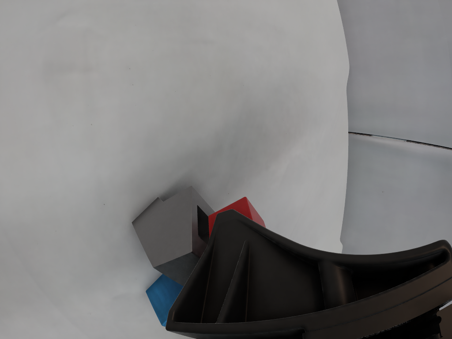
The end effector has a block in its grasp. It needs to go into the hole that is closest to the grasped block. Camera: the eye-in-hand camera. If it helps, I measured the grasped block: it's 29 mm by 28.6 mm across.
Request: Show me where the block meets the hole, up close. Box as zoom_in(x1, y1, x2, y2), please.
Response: zoom_in(160, 189, 310, 339)
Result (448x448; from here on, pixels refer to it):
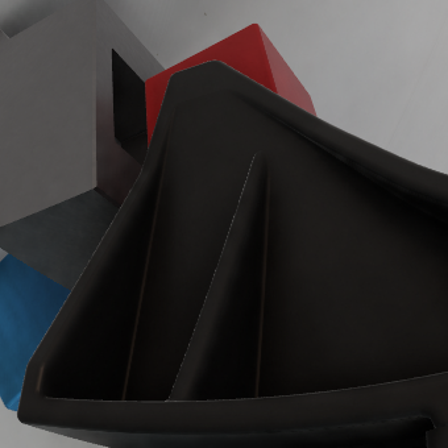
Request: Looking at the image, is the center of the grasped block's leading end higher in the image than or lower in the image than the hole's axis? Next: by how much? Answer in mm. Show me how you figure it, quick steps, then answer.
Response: Leading end at [181, 159], hole at [149, 127]
Gap along the axis ≈ 4.4 mm
Pushed straight in, it lands at [165, 166]
Its miss has a component of 42.5 px toward the bottom of the picture
Scale that way ≈ 4.31 px/mm
Offset = 42.5 / 4.31 = 9.9 mm
So: 9.9 mm lower
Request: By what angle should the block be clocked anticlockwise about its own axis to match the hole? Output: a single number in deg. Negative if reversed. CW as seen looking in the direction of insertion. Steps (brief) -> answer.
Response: Across its leading end, its midline runs from [176, 114] to [186, 209]
Matched to the hole, that would run from [175, 113] to [188, 210]
So it's rolled about 2° clockwise
So: 2
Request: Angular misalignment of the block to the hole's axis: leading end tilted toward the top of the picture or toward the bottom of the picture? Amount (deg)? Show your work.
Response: Leading end at [181, 159]
20 mm back along its center line: [258, 121]
If it were straight, that would be at [259, 122]
The difference has a component of 0.5 px toward the top of the picture
At about 4.53 px/mm, that's 0.5 / 4.53 = 0.1 mm
Its rear end leans asin(0.1 / 20) = 0° that way
So: 0°
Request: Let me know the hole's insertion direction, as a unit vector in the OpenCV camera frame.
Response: [-0.86, 0.49, 0.17]
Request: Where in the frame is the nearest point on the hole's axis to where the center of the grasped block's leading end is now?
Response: [165, 119]
